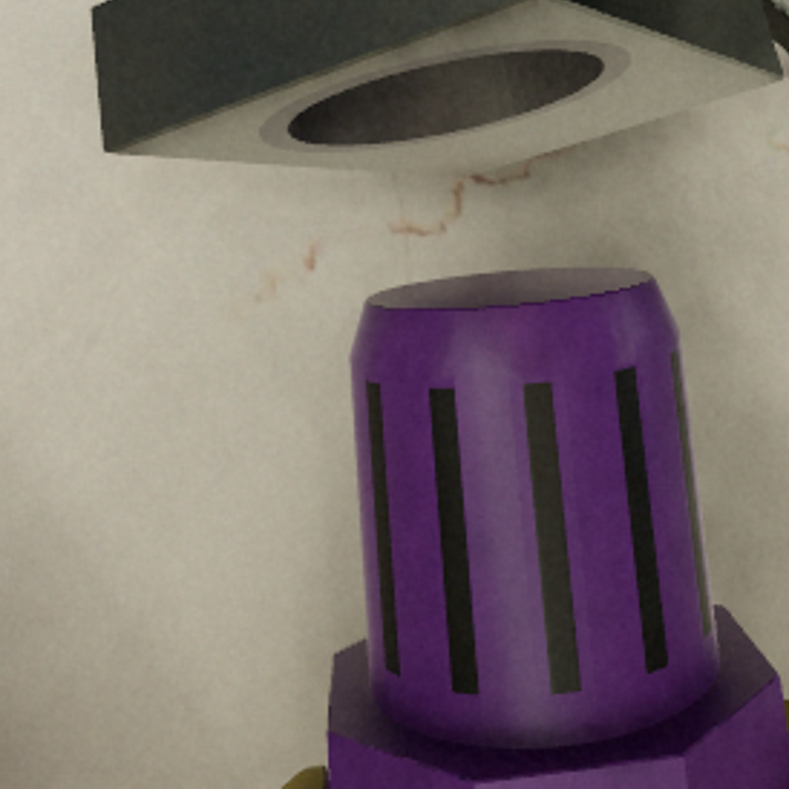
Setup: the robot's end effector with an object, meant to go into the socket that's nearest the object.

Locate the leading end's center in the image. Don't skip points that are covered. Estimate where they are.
(508, 286)
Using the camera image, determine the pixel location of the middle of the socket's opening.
(447, 101)
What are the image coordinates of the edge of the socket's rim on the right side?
(604, 68)
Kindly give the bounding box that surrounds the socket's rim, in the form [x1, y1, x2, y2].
[287, 50, 604, 145]
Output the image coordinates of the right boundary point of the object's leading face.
(655, 273)
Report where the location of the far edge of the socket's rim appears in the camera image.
(454, 131)
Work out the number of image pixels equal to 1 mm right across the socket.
6.0
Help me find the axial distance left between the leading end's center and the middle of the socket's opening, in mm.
30.4 mm
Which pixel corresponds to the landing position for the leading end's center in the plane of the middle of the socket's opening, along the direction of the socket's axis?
(469, 100)
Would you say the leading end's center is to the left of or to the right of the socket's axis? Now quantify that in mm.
Right, 3.7 mm
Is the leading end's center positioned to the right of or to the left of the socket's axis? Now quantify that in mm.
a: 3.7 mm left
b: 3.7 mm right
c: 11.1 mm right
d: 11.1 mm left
b
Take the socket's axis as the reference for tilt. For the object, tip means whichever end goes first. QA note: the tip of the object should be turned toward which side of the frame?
Left
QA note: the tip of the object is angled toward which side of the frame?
Right
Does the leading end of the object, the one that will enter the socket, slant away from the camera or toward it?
toward
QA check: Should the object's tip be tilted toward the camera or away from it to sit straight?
The tip should be tilted 10° away from the camera.
